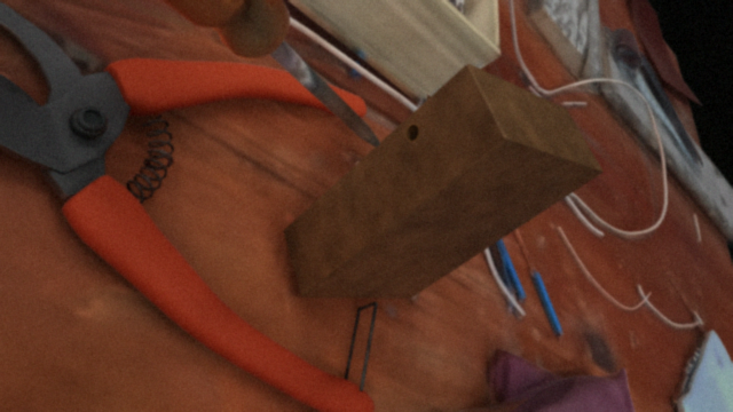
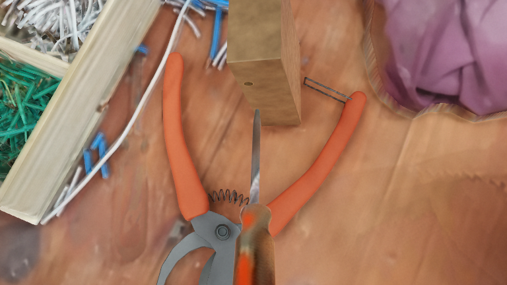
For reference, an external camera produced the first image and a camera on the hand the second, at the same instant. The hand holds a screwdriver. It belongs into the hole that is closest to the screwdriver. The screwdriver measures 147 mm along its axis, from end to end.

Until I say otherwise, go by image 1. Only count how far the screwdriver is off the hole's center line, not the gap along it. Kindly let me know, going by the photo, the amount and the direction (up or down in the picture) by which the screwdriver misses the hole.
Down, 6.2 mm
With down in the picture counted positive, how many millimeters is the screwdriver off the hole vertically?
6.2 mm
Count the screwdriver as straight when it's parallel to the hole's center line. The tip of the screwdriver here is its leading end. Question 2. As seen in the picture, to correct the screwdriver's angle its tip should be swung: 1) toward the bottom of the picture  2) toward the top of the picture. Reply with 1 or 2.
2
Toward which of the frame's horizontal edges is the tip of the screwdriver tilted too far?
Toward the bottom edge
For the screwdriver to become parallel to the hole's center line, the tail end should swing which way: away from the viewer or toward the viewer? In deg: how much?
Away, 19°
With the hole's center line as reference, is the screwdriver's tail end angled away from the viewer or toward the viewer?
Toward
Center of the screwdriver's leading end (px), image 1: (376, 143)
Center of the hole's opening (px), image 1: (412, 132)
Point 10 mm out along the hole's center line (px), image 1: (391, 126)
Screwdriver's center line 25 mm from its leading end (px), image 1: (342, 111)
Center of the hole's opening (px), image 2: (248, 83)
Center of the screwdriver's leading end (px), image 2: (257, 110)
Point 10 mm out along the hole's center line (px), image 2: (248, 100)
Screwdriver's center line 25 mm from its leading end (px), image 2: (256, 143)
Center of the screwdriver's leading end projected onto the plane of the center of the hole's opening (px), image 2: (257, 86)
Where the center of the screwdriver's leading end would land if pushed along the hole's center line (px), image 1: (408, 151)
